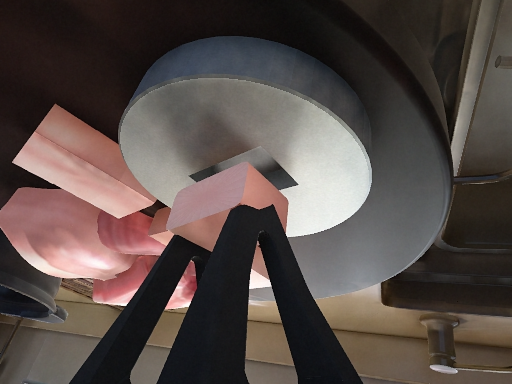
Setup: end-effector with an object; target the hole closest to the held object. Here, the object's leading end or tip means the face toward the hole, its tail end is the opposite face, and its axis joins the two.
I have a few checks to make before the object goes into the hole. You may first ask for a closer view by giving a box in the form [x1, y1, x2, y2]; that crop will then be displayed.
[120, 40, 370, 290]
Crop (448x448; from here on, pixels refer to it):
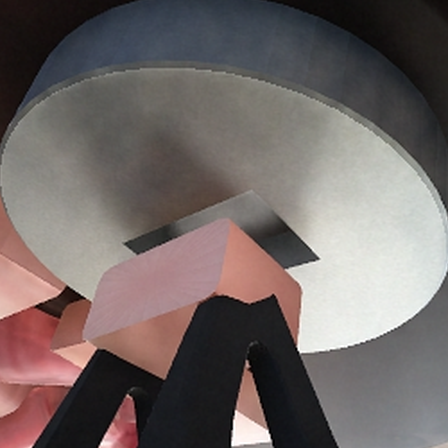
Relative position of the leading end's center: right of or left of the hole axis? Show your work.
Leading end at [199, 274], hole at [217, 250]
Gap along the axis ≈ 7.5 mm
Pushed straight in, it lands at [206, 247]
Its miss has a component of 11.8 px left
Scale that way ≈ 4.38 px/mm
Offset = 11.8 / 4.38 = 2.7 mm
Answer: left
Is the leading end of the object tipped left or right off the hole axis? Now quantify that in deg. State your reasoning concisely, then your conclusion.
Leading end at [199, 274]
10 mm back along its center line: [191, 312]
If it were straight, that would be at [189, 312]
The difference has a component of 2.0 px right
At about 4.71 px/mm, that's 2.0 / 4.71 = 0.4 mm
Its tail end leans asin(0.4 / 10) = 2° that way, so its leading end points left
Answer: left, 2°
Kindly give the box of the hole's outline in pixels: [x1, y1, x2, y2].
[119, 189, 321, 296]
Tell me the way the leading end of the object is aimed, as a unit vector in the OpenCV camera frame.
[0.13, -0.81, 0.58]
